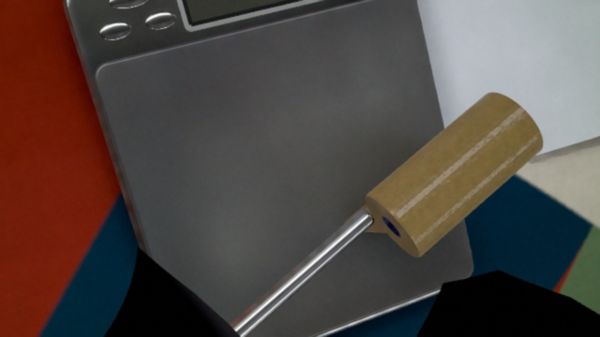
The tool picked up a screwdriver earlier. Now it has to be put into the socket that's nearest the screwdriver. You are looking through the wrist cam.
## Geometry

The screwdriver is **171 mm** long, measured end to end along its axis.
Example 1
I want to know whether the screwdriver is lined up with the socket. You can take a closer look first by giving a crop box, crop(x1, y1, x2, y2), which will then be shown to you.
crop(270, 150, 440, 320)
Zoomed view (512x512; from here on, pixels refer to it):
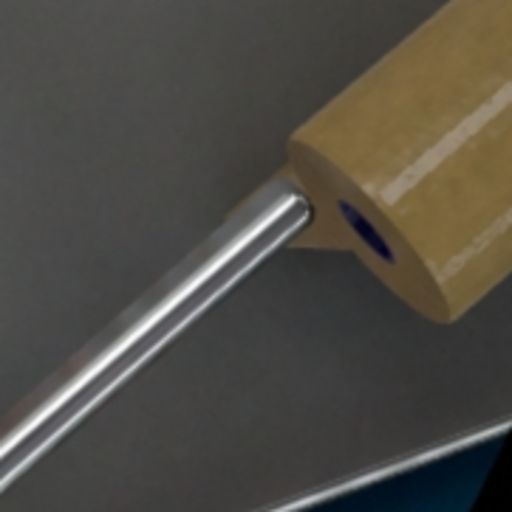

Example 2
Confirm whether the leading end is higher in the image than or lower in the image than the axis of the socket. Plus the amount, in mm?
Higher, 5 mm

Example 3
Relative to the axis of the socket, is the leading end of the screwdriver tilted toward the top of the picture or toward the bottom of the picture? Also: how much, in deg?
Up, 1°

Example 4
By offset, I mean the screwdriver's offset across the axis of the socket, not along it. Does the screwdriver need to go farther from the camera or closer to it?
Closer to the camera, by 2 mm.

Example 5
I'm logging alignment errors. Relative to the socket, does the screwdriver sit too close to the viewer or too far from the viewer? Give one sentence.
It sits too far from the viewer.
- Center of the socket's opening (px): [366, 231]
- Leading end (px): [301, 194]
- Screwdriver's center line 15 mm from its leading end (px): [153, 323]
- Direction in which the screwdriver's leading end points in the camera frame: [0.75, -0.64, 0.16]
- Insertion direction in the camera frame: [0.77, -0.63, 0.15]
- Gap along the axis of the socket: 2 mm
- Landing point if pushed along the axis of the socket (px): [316, 181]
